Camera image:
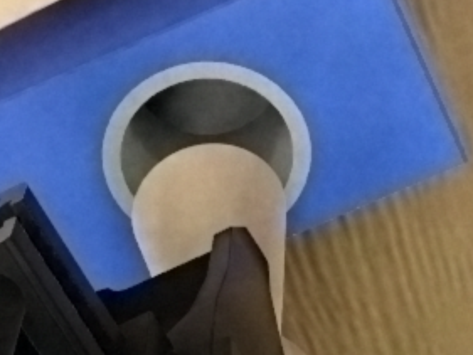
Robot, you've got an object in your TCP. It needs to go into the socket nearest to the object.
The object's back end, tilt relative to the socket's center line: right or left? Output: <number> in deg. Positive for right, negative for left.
5
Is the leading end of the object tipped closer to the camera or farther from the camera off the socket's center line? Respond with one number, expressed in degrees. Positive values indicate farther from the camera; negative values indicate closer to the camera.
1
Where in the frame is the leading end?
x=209, y=211
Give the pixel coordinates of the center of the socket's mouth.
x=207, y=156
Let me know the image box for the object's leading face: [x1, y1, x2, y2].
[131, 142, 285, 278]
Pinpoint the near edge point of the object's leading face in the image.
x=209, y=142
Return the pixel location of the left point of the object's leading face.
x=131, y=216
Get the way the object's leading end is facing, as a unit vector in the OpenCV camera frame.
[-0.17, -0.33, 0.93]
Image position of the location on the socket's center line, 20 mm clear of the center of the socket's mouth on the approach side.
x=207, y=218
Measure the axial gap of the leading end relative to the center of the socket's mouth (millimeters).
17.4 mm
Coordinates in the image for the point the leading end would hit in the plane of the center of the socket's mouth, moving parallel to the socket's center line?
x=209, y=158
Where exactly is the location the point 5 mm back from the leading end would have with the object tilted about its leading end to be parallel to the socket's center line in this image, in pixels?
x=209, y=228
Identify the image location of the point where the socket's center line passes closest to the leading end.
x=207, y=209
